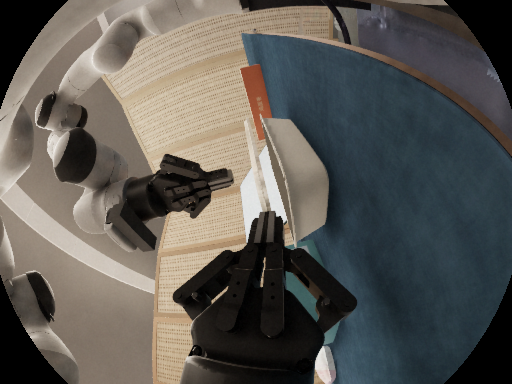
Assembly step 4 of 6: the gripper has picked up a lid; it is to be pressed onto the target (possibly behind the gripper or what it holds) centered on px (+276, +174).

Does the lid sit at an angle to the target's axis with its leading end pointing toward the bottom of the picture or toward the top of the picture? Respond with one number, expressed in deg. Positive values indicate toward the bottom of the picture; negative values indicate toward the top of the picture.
1
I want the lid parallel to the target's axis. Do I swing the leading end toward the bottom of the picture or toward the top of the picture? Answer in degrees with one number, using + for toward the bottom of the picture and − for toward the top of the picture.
-1
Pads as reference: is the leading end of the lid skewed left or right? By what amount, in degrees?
Hard to tell from this view: probably between 61° right and 100° right. I'd look again from closer, or from another side.
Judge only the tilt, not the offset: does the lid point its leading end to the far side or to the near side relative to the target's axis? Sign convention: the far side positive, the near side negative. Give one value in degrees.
1
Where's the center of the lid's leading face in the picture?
(262, 176)
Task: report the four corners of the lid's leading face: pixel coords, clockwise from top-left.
(247, 111), (265, 181), (281, 258), (261, 173)
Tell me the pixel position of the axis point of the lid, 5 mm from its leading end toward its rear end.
(259, 176)
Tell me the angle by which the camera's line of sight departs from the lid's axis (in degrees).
90°
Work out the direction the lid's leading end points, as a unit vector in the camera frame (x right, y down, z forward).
[0.97, -0.23, -0.05]
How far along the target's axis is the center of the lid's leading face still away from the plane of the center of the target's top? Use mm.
18.8 mm
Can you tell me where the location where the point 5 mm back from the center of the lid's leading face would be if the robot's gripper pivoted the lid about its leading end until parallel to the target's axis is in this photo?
(259, 176)
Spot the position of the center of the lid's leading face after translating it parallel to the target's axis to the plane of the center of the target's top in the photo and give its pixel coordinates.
(276, 172)
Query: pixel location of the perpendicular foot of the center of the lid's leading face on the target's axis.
(263, 177)
